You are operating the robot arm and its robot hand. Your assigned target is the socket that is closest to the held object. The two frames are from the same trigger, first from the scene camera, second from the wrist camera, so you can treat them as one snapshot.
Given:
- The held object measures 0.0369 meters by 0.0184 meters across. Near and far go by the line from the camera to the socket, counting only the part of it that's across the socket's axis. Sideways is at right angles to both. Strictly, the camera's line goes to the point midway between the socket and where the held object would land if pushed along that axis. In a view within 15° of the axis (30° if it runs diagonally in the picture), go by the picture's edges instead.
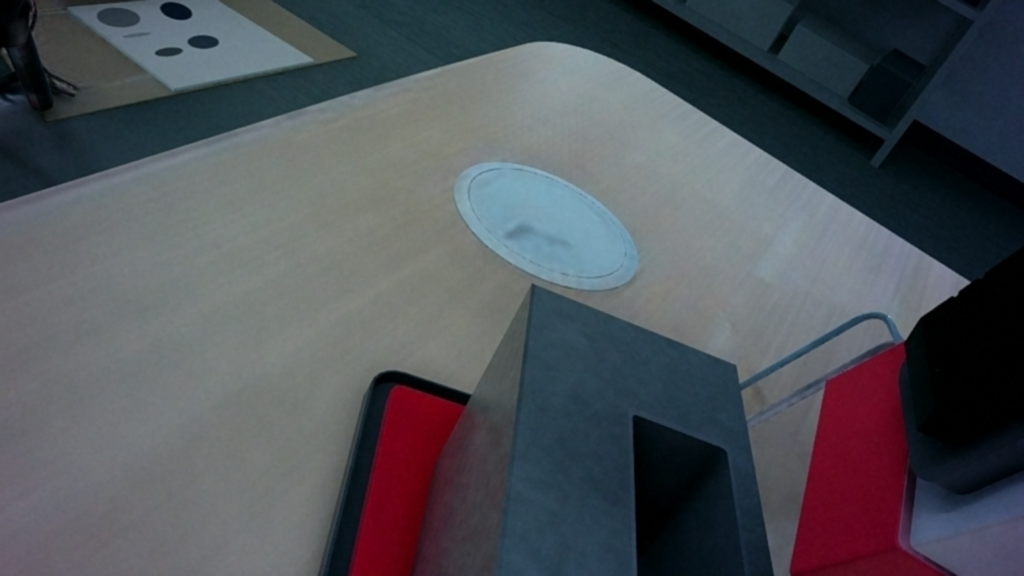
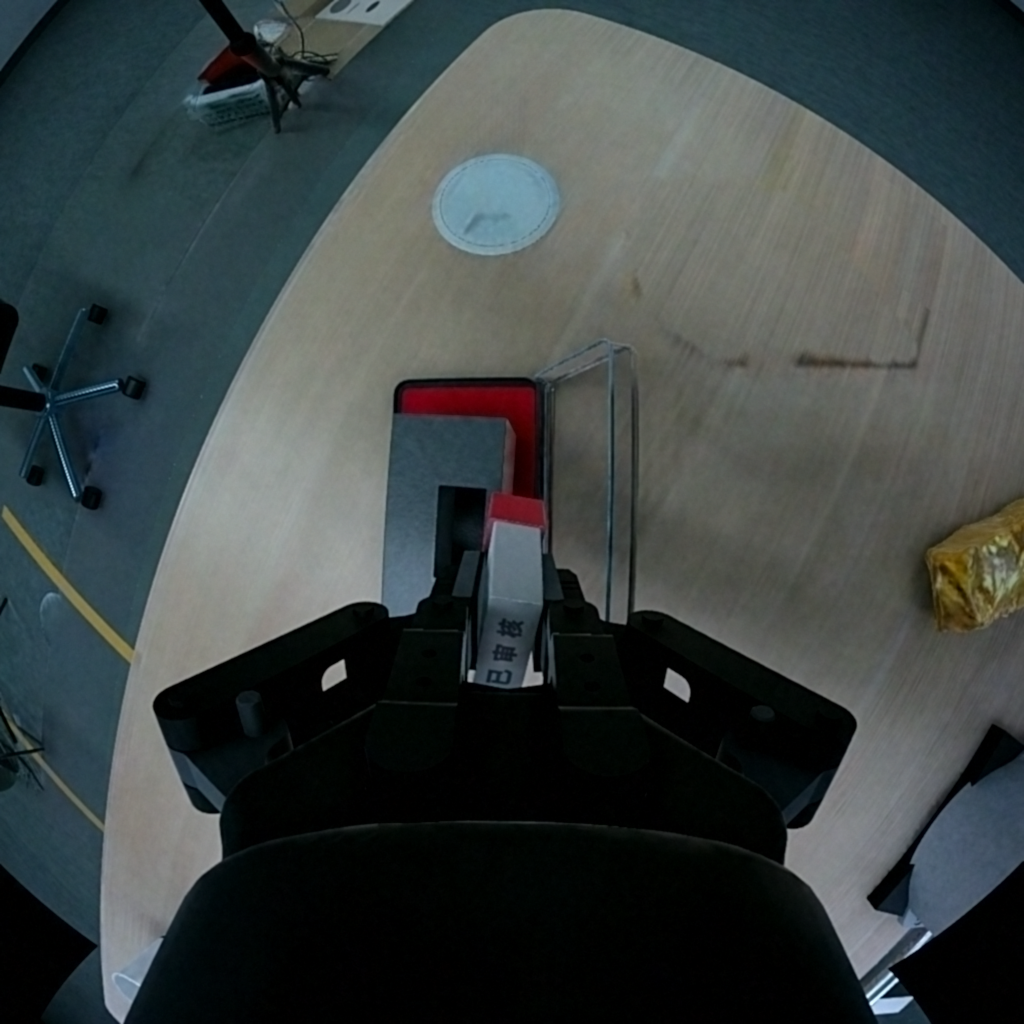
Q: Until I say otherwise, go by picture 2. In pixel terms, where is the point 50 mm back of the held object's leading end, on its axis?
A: (505,621)

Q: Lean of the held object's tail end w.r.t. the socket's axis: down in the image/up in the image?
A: Down

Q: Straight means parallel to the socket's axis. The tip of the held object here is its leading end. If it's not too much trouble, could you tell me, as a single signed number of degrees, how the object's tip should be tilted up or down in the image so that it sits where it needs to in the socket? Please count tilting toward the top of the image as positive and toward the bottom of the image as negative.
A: -22°

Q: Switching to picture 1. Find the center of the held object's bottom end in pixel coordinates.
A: (853,497)

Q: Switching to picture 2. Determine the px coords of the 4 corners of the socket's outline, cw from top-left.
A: (438,484), (486,488), (480,582), (433,578)

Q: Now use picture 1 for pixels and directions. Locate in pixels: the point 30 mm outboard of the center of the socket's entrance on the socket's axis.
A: (786,391)

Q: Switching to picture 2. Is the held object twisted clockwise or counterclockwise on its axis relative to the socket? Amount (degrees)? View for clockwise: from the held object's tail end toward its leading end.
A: Clockwise, 7°

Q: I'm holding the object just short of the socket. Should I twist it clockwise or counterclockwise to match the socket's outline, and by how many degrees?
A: Counterclockwise, 7 degrees.

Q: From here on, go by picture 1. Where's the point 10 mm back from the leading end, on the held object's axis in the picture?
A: (899,481)

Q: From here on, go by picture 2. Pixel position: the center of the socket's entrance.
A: (459,533)

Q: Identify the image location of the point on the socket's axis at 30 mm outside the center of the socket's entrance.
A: (444,539)

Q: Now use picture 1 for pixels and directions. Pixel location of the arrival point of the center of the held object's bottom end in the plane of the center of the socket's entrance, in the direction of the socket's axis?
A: (798,553)

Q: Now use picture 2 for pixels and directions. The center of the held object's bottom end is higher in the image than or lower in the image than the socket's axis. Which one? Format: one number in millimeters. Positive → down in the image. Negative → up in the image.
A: 2

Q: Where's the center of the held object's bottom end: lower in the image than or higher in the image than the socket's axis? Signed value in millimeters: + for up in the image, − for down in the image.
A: -2

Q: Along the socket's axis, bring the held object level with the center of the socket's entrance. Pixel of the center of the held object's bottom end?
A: (512,538)

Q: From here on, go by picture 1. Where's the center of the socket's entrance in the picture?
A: (687,511)

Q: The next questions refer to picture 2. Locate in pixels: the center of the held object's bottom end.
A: (509,541)
